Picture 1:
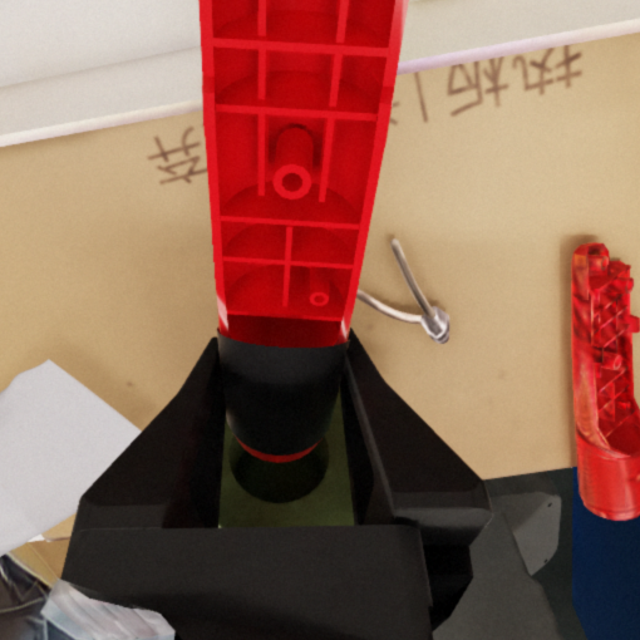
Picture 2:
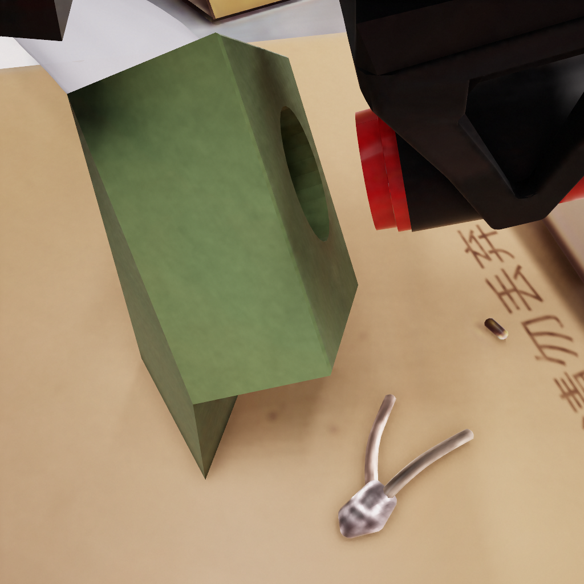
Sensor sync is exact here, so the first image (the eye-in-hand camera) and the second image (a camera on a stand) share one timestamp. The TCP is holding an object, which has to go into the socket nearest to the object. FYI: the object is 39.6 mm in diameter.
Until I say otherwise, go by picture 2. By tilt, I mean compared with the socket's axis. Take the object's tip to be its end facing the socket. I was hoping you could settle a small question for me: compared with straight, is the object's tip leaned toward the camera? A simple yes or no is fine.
Yes
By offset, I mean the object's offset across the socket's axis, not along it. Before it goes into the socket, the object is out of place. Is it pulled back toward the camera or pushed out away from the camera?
Pushed out
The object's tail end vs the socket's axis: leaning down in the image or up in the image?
down
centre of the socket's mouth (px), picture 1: [279, 453]
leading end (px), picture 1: [278, 421]
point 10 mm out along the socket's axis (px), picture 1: [278, 443]
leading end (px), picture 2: [366, 172]
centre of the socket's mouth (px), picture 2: [306, 174]
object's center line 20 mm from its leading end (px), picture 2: [435, 157]
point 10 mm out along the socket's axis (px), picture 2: [339, 164]
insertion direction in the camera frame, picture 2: [-0.93, 0.24, 0.28]
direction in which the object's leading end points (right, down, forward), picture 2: [-0.96, 0.16, 0.22]
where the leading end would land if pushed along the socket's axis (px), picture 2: [314, 188]
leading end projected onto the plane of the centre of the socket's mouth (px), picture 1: [278, 438]
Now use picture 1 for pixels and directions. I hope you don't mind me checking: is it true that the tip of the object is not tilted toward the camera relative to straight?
No
